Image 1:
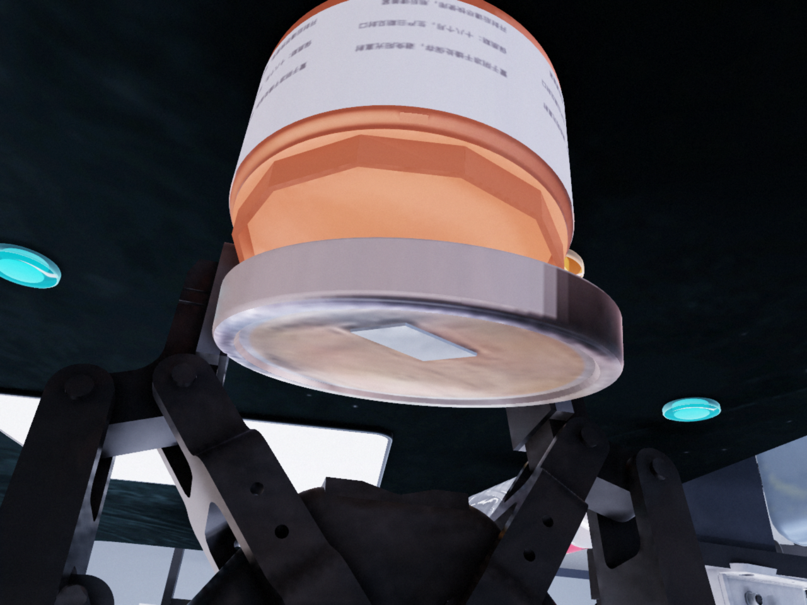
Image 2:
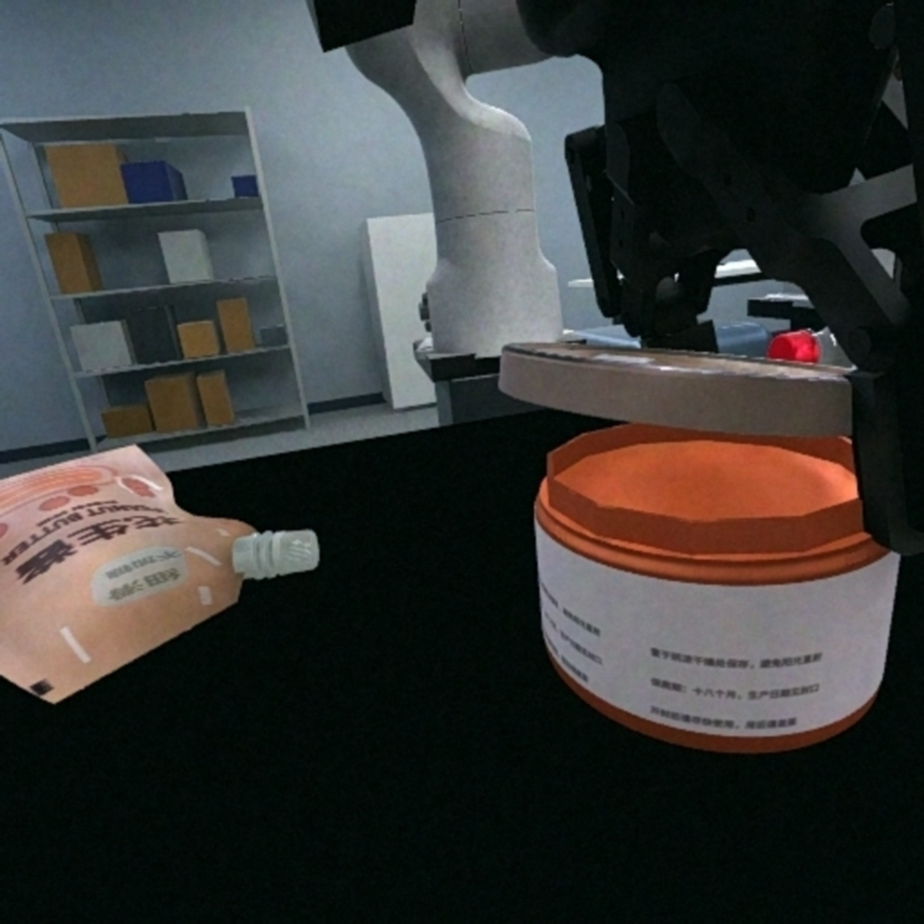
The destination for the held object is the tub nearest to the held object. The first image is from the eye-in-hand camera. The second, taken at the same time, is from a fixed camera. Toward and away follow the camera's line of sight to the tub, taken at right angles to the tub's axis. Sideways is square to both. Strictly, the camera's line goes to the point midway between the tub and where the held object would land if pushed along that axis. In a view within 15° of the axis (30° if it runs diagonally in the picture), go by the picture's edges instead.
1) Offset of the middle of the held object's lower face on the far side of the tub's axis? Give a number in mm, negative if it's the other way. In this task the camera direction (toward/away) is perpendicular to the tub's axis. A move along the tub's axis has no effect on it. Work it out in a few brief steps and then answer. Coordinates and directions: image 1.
Image 1: leading end at [418, 322], tub at [396, 276]
Image 2: leading end at [669, 400], tub at [700, 457]
Let g be the gap along the axis, d the offset away from image 1's camera, and s the offset to the right in image 1
s ≈ 5.9 mm
In image 1 it looks 9.9 mm out along the axis: 0.84 g + 0.54 d - 0.01 s = 9.9
In image 2 it looks -7.3 mm across the axis (right is positive): 0.7 d - 0.71 s = -7.3
Solving: g = 14.7 mm, d = -4.4 mm
Answer: -4.4
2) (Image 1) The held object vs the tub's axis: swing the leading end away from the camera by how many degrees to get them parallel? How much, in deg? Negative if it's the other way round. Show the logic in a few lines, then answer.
If it were straight, the held object would be seen about 62° from end-on
It's seen about 72° from end-on
Its tail end leans 72 - 62 = 10° further from the camera, so its leading end points nearer to the camera
Answer: 10
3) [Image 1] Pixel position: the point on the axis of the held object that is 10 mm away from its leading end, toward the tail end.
[414, 366]
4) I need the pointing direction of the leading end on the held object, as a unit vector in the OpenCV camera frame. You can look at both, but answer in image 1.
[0.09, -0.94, 0.34]
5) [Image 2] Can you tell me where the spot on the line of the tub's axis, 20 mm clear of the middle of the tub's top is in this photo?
[701, 379]
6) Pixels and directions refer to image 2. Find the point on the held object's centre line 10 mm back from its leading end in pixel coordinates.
[675, 359]
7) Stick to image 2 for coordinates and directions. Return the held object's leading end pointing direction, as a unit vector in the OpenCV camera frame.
[-0.07, 0.97, 0.25]
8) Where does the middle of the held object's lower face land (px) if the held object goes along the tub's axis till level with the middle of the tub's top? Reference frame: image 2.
[669, 456]
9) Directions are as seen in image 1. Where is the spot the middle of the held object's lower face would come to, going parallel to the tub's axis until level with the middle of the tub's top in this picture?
[421, 268]
